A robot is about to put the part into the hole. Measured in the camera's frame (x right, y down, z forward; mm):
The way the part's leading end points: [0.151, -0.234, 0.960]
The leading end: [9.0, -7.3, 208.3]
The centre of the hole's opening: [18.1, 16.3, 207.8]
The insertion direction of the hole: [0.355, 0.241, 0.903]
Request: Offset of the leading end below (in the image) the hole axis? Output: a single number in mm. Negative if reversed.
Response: -22.9
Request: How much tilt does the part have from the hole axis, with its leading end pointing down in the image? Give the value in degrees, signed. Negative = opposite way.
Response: -28
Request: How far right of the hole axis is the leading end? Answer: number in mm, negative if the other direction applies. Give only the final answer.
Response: -6.5
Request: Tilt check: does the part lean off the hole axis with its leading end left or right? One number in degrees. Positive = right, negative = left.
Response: -10
